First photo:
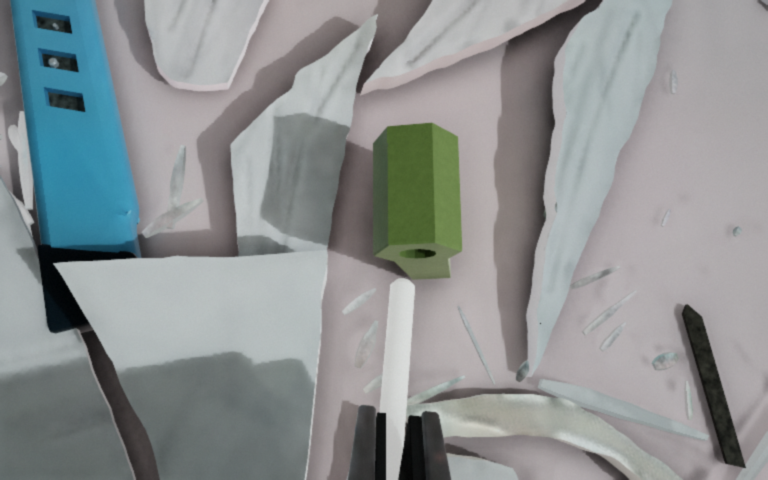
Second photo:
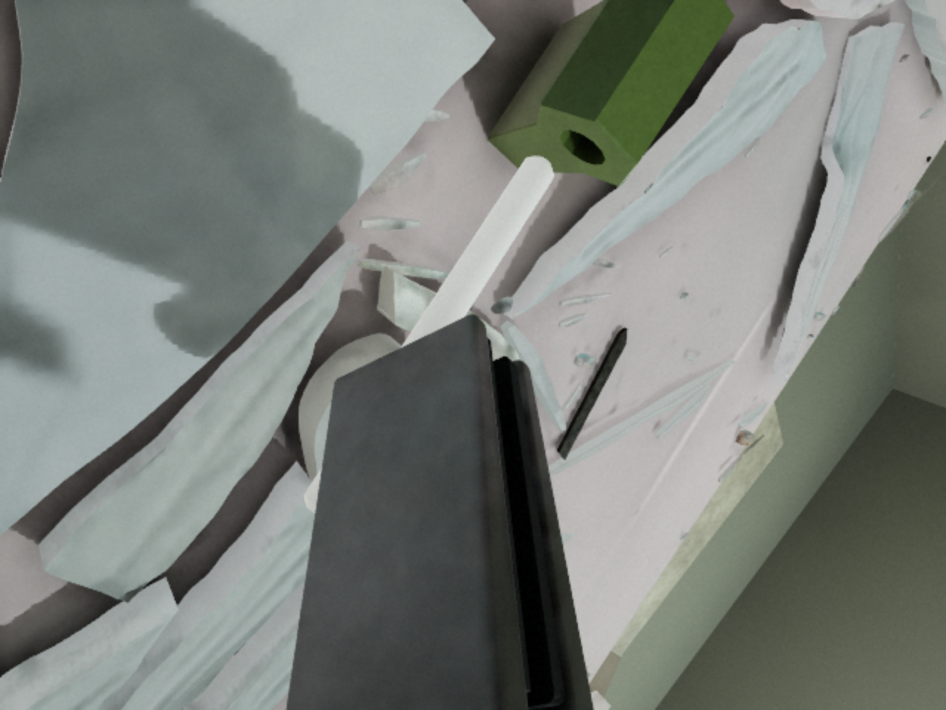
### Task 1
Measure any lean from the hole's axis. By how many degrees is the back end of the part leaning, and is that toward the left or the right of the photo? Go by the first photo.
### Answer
5°, toward the left.
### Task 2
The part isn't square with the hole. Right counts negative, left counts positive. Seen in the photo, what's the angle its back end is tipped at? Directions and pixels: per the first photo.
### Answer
5°
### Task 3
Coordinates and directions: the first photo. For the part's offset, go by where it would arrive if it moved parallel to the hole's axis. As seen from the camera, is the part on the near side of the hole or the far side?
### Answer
far
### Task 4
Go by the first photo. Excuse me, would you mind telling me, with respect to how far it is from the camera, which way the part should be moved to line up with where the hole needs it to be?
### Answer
Nearer the camera
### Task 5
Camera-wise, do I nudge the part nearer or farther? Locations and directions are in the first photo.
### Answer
nearer
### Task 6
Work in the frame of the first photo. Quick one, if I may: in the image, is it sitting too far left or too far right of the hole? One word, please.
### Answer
left
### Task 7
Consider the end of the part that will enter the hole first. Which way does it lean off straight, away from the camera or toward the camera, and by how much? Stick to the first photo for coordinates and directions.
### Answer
Away from the camera, 8°
